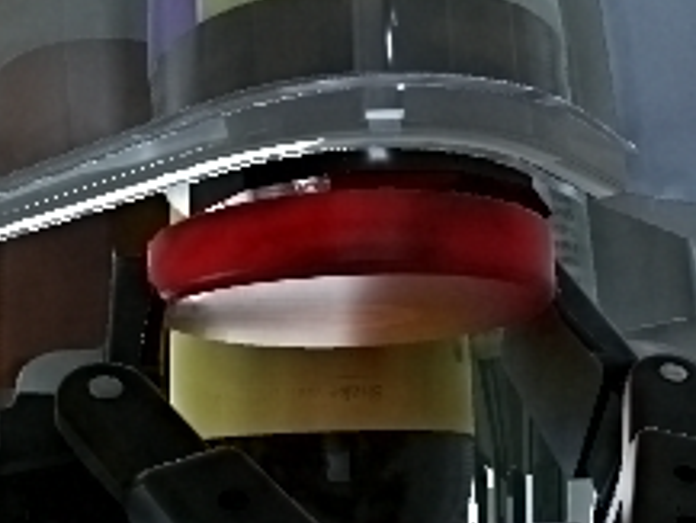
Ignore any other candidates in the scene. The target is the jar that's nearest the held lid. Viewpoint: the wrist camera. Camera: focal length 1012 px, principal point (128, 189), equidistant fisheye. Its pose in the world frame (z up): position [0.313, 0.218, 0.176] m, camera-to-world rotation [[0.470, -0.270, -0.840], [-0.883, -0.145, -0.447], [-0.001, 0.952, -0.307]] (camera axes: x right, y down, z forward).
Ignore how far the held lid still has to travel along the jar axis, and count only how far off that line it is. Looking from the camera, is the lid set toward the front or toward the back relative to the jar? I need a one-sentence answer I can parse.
It is set toward the back.
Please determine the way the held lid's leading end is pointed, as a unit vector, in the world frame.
[0.01, -0.01, -1.00]
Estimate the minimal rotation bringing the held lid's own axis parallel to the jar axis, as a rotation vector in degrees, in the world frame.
[1, 1, 0]
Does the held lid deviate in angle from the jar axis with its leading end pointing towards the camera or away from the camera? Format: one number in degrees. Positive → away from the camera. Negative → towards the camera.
0
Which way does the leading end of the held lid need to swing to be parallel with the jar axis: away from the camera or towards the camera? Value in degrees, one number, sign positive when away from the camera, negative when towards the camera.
0
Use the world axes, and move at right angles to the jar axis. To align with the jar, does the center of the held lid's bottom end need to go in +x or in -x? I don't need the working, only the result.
+x
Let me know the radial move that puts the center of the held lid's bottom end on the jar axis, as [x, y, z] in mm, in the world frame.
[4.4, -0.2, 0.0]
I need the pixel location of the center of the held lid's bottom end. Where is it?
(350, 249)
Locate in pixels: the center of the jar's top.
(368, 232)
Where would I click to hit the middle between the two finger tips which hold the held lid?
(330, 297)
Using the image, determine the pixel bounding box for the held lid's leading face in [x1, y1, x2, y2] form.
[147, 187, 551, 291]
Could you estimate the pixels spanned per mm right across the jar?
6.4
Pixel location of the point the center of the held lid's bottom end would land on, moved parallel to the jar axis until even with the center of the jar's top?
(349, 238)
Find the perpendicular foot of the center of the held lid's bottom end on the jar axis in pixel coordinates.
(369, 242)
